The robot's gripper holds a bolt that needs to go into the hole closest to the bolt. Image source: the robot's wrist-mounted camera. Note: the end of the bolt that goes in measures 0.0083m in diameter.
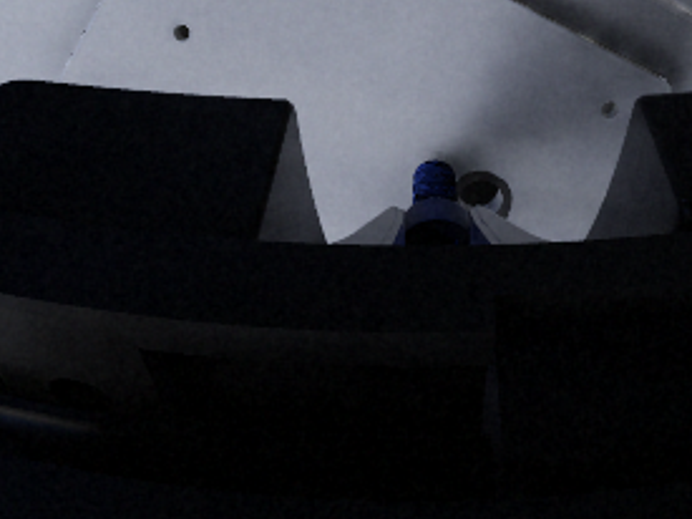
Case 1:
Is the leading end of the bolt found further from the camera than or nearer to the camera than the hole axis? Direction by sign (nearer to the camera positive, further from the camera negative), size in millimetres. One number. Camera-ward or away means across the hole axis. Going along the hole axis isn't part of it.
7

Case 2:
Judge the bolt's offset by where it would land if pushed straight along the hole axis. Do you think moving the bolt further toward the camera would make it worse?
Yes

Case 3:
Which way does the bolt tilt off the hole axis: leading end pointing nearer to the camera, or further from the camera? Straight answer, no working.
nearer

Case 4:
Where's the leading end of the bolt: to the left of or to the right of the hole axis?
left

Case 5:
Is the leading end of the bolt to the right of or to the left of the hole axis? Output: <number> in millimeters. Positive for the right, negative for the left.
-8

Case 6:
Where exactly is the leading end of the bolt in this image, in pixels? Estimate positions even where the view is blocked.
(434, 176)

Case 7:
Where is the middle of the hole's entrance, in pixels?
(480, 200)

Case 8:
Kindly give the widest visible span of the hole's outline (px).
44

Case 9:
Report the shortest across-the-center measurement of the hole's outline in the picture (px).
40

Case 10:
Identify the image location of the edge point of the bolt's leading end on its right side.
(455, 173)

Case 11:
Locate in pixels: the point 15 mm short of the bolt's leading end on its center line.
(435, 213)

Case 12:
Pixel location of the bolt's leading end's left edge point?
(413, 179)

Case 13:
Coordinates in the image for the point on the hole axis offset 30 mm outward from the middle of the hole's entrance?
(493, 250)

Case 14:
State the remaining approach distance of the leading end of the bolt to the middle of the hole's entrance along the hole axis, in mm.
1 mm

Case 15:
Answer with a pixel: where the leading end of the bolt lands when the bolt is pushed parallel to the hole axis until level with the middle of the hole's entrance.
(434, 174)
